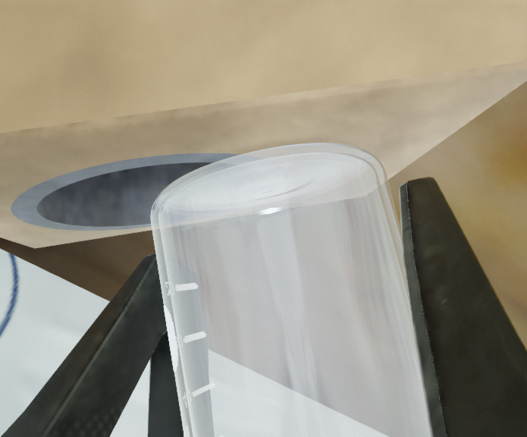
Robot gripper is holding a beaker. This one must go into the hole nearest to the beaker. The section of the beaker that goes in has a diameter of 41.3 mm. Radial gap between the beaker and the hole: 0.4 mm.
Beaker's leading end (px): (262, 178)
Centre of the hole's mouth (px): (157, 200)
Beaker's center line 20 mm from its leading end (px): (284, 289)
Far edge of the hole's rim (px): (171, 220)
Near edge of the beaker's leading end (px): (273, 140)
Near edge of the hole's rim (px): (135, 167)
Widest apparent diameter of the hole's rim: 232 px
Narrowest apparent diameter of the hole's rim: 57 px
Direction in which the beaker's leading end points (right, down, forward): [-0.18, -0.97, 0.18]
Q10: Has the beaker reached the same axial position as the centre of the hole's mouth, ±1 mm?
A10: Yes
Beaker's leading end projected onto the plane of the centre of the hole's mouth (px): (261, 176)
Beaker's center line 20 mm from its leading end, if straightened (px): (283, 289)
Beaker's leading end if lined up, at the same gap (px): (158, 203)
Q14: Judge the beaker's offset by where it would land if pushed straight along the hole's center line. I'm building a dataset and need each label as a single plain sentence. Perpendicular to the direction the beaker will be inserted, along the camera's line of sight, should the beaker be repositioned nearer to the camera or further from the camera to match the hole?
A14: It should be repositioned further from the camera.
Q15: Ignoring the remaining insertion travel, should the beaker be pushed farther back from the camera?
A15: Yes.
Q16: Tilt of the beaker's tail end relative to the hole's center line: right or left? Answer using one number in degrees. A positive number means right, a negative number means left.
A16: +1
